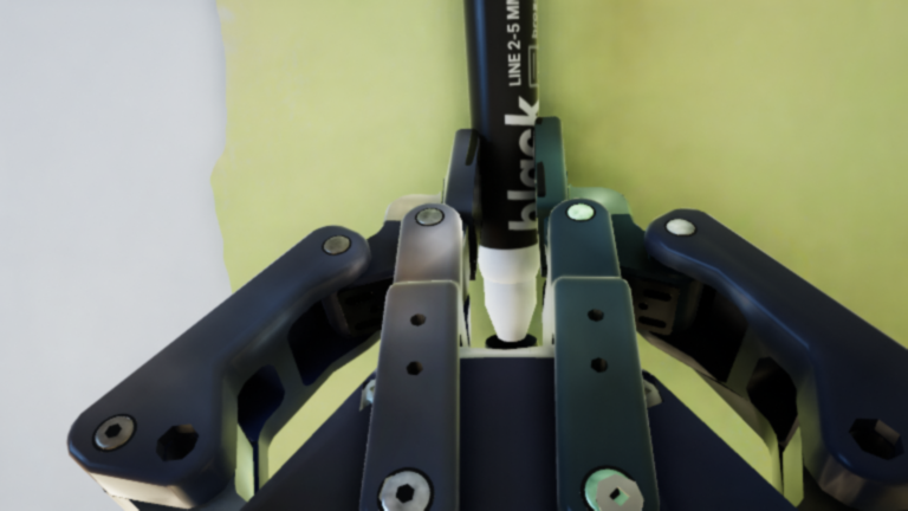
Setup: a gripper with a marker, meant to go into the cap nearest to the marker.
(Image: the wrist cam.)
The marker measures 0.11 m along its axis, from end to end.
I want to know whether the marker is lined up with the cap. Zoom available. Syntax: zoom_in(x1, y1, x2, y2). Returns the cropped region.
zoom_in(440, 180, 640, 380)
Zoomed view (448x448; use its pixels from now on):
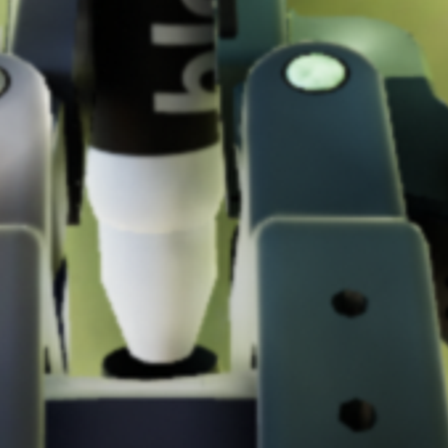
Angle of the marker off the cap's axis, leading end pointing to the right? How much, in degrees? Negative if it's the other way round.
-1
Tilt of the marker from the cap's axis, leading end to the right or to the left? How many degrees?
1° left
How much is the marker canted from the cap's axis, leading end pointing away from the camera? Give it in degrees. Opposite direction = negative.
5
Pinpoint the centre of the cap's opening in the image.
[159, 363]
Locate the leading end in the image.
[161, 348]
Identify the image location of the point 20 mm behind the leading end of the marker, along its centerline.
[156, 202]
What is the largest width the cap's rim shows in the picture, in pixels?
115
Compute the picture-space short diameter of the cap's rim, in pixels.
42
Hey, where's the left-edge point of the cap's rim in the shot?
[102, 365]
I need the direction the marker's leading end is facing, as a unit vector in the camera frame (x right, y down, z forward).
[0.06, 0.95, 0.30]
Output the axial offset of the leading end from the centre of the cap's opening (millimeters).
1.3
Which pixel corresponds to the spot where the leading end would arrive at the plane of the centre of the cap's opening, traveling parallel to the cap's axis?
[161, 358]
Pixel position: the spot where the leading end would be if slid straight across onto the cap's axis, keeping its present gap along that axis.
[159, 353]
